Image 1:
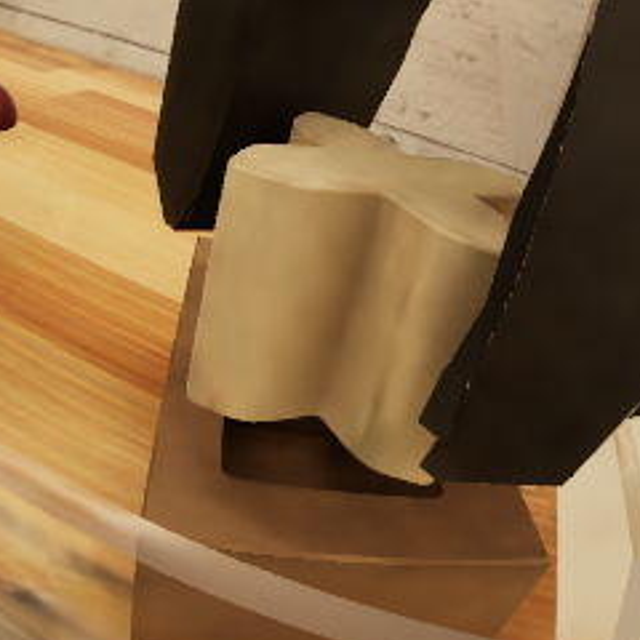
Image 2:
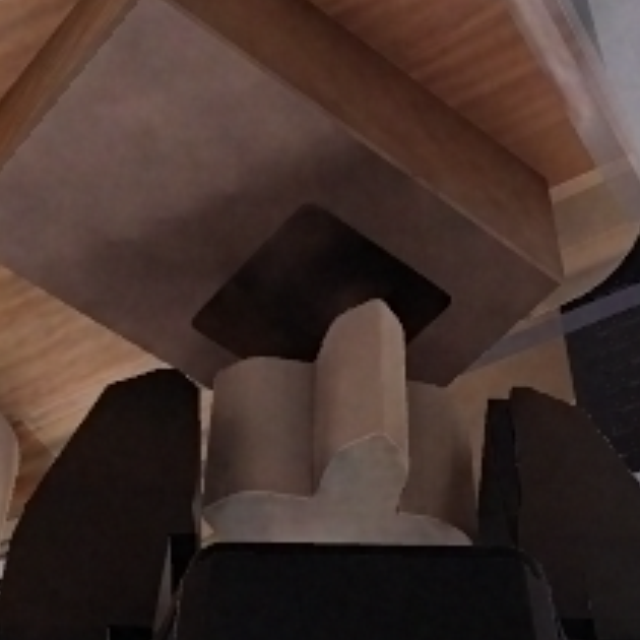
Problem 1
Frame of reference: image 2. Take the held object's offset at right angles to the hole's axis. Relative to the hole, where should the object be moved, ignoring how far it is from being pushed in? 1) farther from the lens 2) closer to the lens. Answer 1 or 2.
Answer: 2
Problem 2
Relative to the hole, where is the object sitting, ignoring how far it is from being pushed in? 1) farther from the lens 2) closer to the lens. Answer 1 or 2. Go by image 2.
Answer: 1
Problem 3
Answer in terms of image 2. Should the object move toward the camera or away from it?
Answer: toward
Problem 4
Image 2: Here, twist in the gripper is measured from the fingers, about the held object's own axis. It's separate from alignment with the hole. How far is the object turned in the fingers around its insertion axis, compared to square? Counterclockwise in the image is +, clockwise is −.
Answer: 33°
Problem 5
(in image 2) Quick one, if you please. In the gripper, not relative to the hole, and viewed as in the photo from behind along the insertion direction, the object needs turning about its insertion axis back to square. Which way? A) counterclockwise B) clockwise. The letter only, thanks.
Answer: B
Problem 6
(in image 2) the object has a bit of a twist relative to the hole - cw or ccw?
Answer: cw
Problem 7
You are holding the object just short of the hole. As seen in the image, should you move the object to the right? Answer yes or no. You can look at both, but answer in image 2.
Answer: No
